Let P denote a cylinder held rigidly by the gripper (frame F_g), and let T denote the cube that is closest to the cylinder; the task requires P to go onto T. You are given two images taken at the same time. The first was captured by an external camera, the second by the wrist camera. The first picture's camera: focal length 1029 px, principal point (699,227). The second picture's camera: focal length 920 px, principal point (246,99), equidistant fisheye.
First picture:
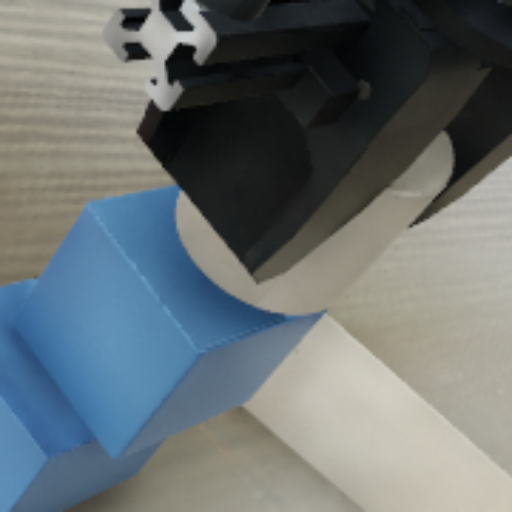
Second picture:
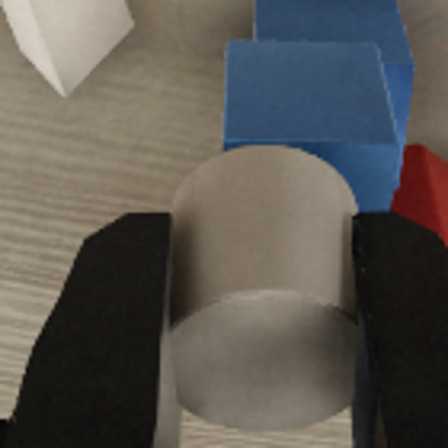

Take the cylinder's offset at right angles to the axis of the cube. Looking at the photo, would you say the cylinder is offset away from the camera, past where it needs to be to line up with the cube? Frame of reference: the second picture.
No
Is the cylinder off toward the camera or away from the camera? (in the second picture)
toward the camera
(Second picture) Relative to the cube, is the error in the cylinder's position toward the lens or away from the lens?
Toward the lens
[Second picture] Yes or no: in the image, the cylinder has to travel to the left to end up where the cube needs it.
No
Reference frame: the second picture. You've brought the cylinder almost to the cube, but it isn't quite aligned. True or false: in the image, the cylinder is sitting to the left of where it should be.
True
